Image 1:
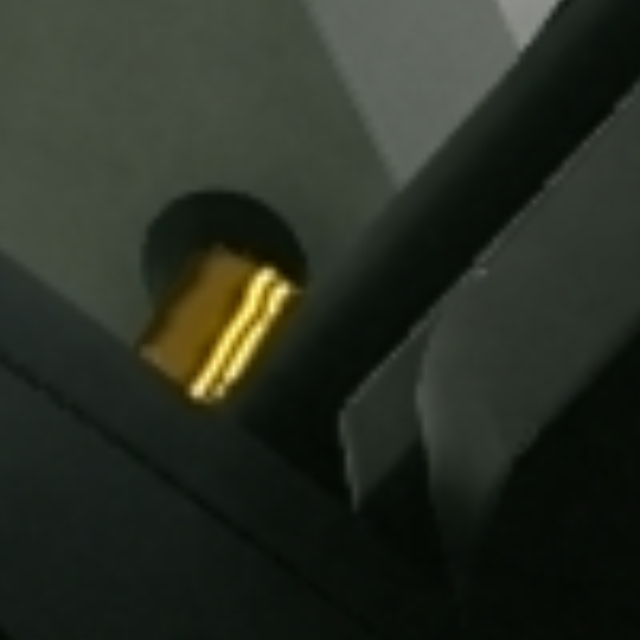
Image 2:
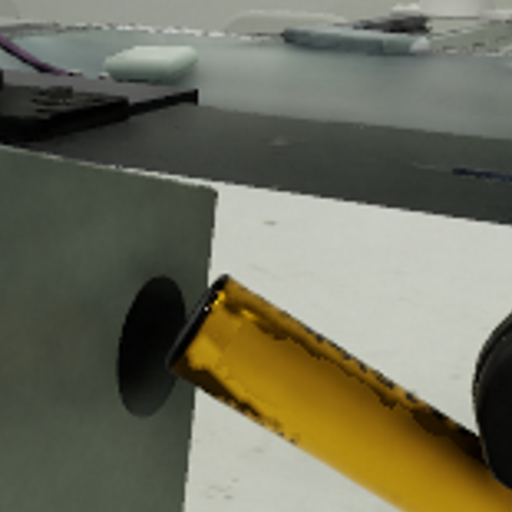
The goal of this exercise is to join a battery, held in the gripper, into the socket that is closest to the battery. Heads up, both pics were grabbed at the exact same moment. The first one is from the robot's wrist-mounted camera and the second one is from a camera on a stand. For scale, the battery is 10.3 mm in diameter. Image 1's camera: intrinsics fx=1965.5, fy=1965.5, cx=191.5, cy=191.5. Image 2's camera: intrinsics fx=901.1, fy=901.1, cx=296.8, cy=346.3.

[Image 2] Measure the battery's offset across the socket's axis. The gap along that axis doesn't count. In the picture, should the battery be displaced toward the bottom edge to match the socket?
Yes
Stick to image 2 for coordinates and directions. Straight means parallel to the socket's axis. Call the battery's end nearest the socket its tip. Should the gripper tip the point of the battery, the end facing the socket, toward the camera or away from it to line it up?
Away from it
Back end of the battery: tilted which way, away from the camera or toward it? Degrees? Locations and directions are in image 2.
Away from the camera, 30°
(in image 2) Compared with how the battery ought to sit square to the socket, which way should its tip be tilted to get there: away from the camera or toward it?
Away from the camera
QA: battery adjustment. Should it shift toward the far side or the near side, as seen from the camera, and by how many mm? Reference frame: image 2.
Near side, 0.9 mm
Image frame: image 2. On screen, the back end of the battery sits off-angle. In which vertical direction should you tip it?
Up
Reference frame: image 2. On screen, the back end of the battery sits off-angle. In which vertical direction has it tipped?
Down
